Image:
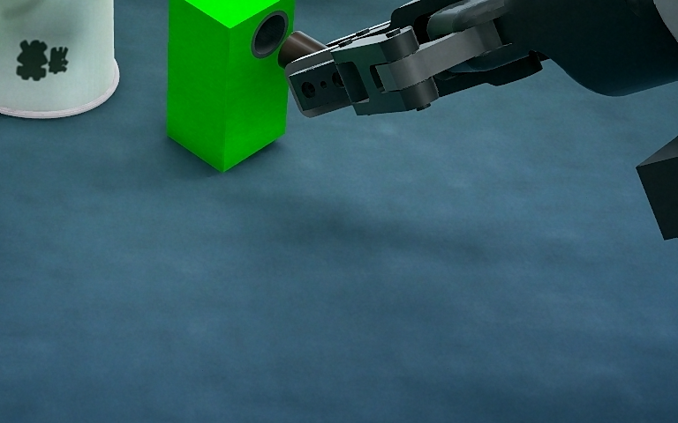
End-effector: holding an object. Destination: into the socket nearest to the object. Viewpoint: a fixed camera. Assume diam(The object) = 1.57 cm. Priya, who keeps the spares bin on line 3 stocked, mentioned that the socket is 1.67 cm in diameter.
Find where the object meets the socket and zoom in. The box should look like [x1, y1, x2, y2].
[230, 0, 330, 100]
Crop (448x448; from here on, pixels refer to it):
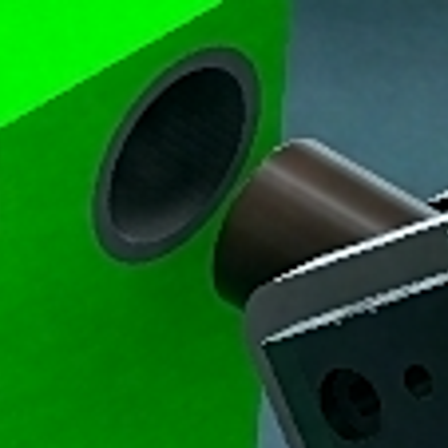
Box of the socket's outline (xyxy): [108, 66, 245, 243]
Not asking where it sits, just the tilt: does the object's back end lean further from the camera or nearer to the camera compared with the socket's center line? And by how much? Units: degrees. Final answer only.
Further, 3.8°
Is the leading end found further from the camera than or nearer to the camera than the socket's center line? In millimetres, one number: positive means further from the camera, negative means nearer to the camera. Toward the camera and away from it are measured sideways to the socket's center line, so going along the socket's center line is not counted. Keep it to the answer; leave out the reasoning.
0.7
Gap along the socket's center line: 10.8 mm
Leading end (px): [269, 221]
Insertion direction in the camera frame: [-0.74, -0.50, 0.46]
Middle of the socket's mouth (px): [177, 155]
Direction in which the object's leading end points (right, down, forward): [-0.79, -0.47, 0.40]
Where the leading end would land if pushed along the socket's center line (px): [177, 163]
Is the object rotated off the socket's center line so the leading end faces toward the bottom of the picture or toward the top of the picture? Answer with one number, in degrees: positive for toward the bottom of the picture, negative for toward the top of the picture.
2.4
